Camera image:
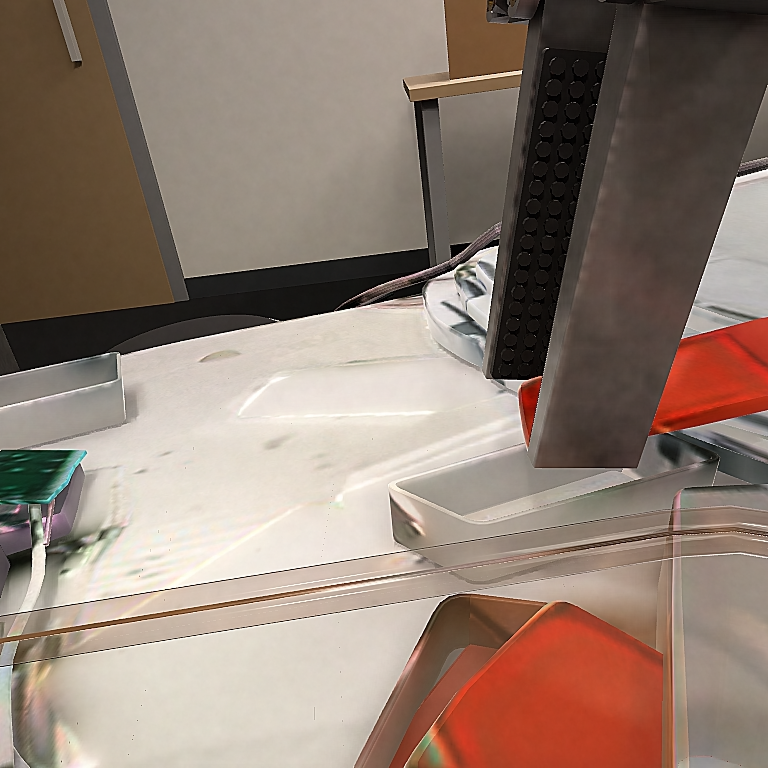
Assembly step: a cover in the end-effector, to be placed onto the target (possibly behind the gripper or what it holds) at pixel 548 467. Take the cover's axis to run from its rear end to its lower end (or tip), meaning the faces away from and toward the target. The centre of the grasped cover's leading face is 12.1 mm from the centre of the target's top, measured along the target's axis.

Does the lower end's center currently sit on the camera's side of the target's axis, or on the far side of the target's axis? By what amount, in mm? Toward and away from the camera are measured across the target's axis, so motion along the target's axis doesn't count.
far side, 14.3 mm

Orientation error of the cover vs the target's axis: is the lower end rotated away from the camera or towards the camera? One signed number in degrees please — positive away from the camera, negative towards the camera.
3.6

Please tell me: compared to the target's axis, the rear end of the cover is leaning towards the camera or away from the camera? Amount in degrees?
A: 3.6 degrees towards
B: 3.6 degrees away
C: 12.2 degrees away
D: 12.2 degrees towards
A

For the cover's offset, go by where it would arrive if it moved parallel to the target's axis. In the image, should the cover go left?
Yes

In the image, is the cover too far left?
No

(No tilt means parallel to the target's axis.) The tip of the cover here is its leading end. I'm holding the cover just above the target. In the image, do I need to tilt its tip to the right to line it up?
No

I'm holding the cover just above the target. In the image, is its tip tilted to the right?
Yes
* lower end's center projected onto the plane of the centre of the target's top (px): (657, 439)
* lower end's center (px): (661, 394)
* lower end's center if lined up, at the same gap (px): (547, 422)
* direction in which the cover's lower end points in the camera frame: [0.24, 0.85, 0.47]
